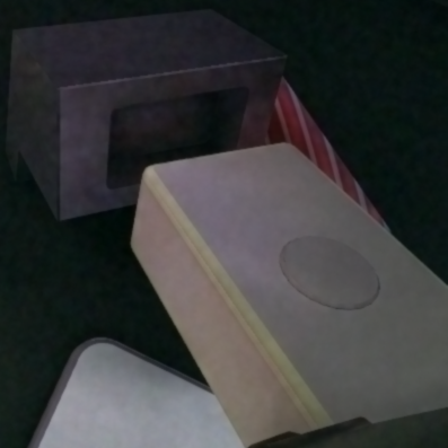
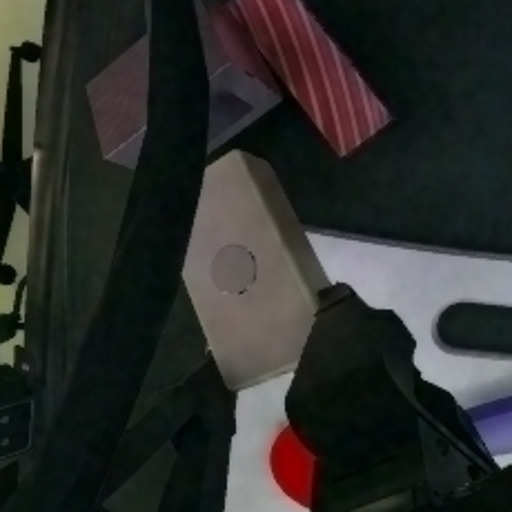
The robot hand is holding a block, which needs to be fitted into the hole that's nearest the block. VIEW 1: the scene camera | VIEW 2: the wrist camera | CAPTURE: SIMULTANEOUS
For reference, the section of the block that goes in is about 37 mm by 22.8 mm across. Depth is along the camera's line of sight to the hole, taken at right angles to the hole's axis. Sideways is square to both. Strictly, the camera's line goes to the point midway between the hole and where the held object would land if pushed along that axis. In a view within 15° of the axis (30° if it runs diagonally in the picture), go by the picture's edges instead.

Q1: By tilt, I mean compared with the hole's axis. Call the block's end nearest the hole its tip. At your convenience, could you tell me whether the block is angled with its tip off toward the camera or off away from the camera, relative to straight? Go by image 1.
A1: Toward
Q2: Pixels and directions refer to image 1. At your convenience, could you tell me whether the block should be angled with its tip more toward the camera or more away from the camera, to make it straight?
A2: Away
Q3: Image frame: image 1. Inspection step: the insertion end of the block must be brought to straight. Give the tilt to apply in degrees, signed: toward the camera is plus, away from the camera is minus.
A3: -2°
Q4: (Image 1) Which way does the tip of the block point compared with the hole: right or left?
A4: Right
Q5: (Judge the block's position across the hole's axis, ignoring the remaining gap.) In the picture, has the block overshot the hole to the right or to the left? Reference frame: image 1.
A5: It has overshot to the left.
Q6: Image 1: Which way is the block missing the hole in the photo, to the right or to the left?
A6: It's missing it to the left.
